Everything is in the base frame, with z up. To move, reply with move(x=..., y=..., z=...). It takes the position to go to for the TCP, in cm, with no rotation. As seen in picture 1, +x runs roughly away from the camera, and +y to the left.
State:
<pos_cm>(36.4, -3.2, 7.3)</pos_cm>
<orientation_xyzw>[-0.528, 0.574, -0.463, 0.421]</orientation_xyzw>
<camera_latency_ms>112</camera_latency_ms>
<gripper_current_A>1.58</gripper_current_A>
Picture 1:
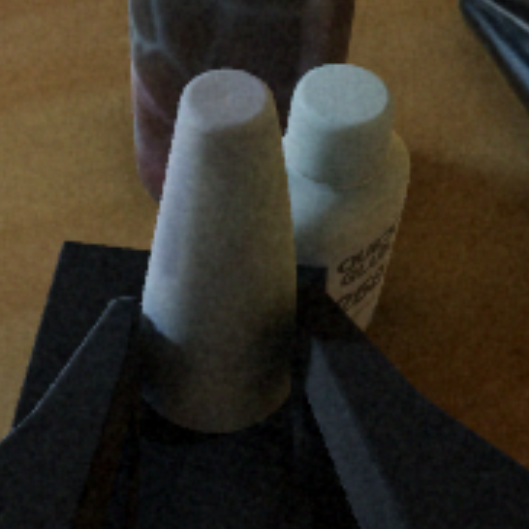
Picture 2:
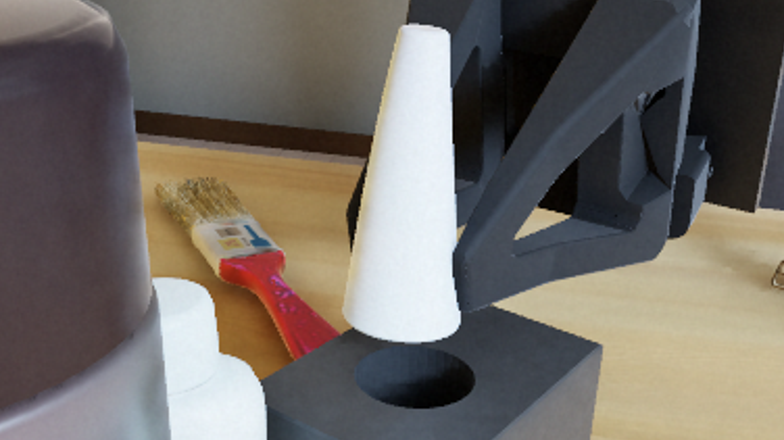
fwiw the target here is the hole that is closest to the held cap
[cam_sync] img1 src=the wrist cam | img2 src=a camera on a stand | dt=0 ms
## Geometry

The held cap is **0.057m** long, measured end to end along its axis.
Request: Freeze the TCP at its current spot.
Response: move(x=36.4, y=-3.2, z=7.3)
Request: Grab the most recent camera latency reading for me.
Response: 112 ms
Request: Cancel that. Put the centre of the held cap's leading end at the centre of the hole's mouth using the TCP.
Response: move(x=36.8, y=-2.7, z=6.3)
